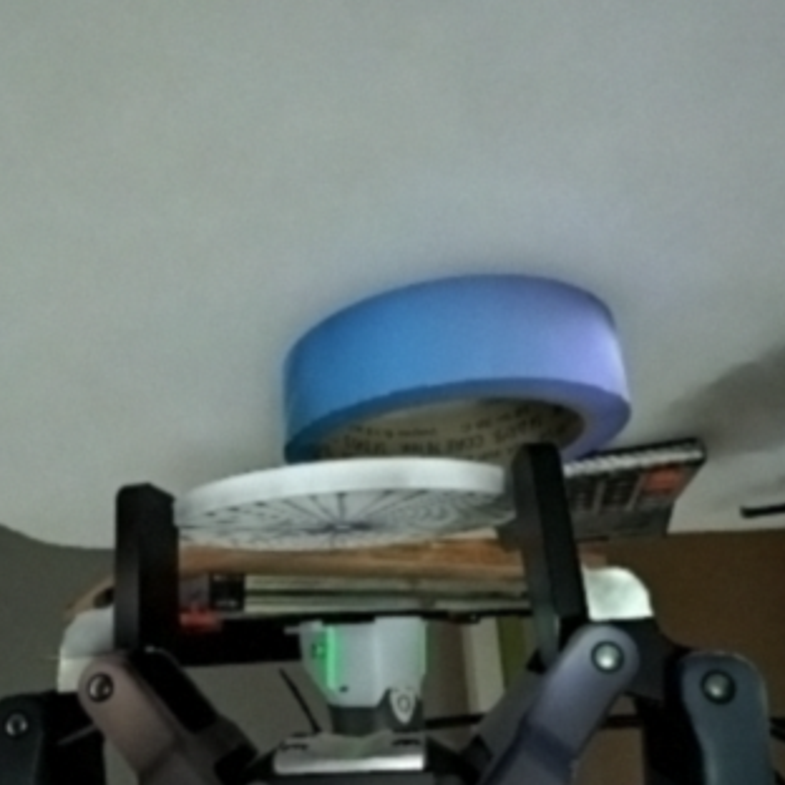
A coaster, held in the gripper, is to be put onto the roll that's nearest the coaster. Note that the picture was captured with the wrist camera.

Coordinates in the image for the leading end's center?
(346,503)
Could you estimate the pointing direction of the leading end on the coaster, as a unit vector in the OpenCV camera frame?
[-0.06, -0.98, 0.20]
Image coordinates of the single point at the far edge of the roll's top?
(438,488)
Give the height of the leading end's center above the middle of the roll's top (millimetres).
13
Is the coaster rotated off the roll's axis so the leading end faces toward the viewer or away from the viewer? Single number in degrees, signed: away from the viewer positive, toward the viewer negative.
-1
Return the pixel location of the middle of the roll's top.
(447,450)
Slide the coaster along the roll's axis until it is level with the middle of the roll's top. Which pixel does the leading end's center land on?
(343,461)
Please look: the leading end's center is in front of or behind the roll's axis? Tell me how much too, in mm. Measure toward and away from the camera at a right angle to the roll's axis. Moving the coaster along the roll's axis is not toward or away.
Unclear from this view: probably between 1 mm in front and 9 mm behind. A closer look or another angle would help.
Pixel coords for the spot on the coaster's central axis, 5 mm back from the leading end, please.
(347,519)
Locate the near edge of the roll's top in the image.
(462,379)
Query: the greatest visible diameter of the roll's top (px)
349
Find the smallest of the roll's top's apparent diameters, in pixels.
104
